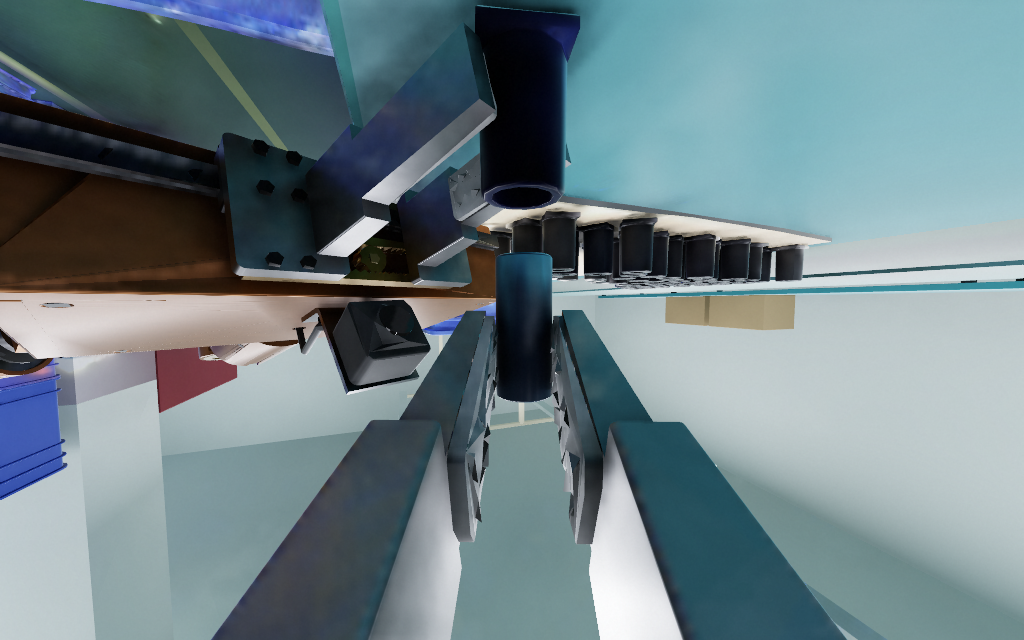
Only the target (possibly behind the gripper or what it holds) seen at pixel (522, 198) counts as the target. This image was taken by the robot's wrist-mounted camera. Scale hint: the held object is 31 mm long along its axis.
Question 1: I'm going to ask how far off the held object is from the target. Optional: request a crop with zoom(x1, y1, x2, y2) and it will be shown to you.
zoom(420, 100, 790, 470)
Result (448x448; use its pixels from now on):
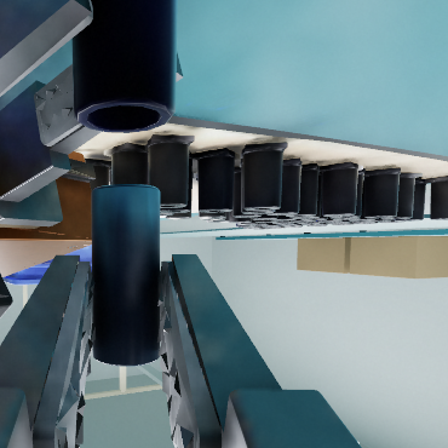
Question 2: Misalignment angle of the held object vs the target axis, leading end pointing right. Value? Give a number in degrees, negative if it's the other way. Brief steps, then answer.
Leading end at (125, 189)
30 mm back along its center line: (126, 351)
If it were straight, that would be at (125, 351)
The difference has a component of 0.3 px right
At about 5.36 px/mm, that's 0.3 / 5.36 = 0.1 mm
Its tail end leans asin(0.1 / 30) = 0° that way
Answer: 0
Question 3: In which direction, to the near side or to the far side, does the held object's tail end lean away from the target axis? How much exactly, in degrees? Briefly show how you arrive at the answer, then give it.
Leading end at (125, 189)
30 mm back along its center line: (126, 351)
If it were straight, that would be at (125, 351)
The difference has a component of 0.7 px to the near side
At about 1.49 px/mm, that's 0.7 / 1.49 = 0.5 mm
Its tail end leans asin(0.5 / 30) = 1° that way, so its leading end points to the far side
Answer: Near side, 1 degree
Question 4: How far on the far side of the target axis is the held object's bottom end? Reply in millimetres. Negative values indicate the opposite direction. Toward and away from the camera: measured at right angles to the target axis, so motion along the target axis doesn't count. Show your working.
Leading end at (125, 189), target at (123, 119)
Gap along the axis ≈ 13.7 mm
Pushed straight in, it lands at (125, 112)
Its miss has a component of 6.3 px to the near side
Scale that way ≈ 1.82 px/mm
Offset = 6.3 / 1.82 = 3.5 mm
Answer: -3.5
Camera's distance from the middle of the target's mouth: 7.8 cm
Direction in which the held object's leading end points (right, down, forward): [0.00, -1.00, -0.04]
